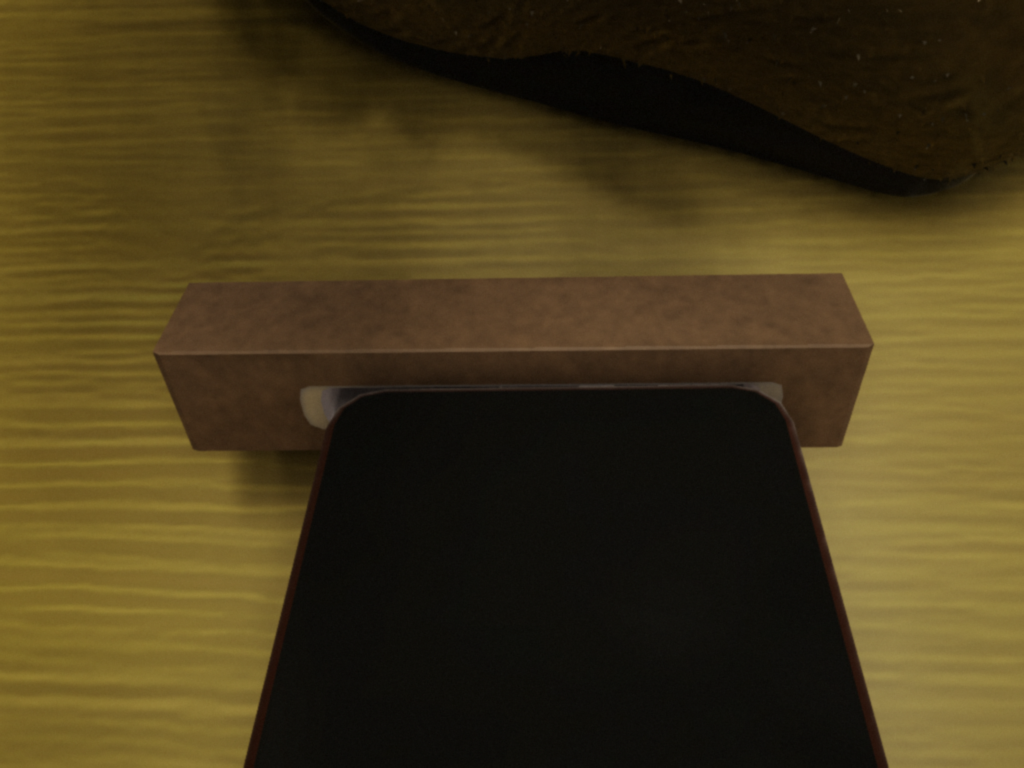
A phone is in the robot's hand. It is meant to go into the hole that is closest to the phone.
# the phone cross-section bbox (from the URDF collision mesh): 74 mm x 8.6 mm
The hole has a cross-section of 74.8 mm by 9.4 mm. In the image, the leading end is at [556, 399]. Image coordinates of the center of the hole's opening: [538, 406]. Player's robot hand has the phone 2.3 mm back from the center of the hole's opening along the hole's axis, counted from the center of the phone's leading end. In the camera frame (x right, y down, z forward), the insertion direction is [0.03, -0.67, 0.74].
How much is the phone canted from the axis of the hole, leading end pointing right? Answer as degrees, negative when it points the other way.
0
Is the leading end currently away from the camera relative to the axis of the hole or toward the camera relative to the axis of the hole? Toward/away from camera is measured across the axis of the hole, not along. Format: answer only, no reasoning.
toward
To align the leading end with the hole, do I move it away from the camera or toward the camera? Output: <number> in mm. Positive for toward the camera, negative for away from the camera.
-3.8
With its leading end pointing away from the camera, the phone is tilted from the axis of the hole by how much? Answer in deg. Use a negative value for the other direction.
-3
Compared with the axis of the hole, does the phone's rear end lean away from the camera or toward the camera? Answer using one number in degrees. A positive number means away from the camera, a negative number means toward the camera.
3
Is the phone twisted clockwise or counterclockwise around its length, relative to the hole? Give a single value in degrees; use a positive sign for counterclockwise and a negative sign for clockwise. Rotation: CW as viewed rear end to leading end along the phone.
1
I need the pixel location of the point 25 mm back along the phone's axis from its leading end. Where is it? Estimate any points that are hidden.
[557, 523]
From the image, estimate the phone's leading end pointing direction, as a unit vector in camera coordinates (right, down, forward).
[0.03, -0.71, 0.70]
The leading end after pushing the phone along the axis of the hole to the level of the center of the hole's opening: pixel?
[556, 389]
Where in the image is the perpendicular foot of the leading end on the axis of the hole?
[538, 415]
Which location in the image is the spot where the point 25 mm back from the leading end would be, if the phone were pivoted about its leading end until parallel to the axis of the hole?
[558, 517]
